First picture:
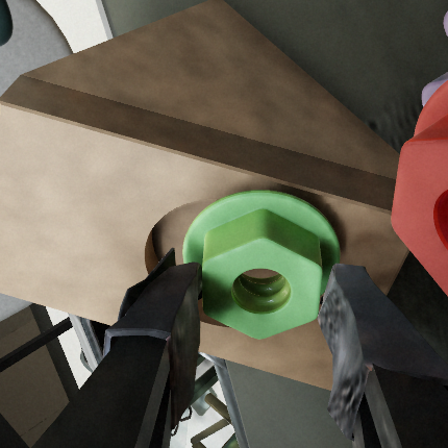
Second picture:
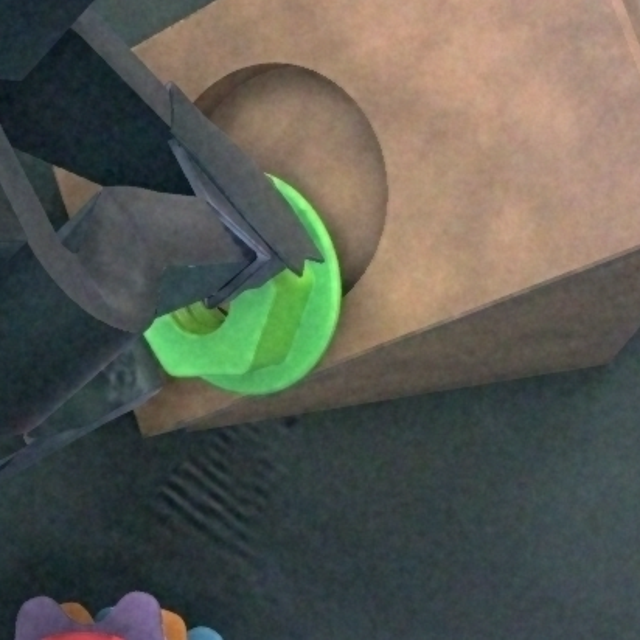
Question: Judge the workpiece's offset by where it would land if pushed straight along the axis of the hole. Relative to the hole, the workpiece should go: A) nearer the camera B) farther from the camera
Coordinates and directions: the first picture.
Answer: B
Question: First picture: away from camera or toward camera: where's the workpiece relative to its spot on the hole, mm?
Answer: toward camera, 11.0 mm
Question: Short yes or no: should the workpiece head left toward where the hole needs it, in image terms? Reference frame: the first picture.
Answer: Yes
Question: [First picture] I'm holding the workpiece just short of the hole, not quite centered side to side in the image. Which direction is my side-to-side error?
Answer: Rightward.
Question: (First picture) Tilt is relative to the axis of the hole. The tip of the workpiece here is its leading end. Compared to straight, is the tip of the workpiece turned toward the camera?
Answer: No
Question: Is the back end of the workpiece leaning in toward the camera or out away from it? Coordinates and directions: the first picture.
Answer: toward
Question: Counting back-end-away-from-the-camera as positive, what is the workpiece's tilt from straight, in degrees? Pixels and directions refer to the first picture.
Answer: -2.6 degrees
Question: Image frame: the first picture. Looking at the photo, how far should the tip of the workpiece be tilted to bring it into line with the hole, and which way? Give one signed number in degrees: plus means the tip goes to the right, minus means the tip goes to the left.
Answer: 5.7°
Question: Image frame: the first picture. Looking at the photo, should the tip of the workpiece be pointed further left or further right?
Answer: It should be pointed further right.
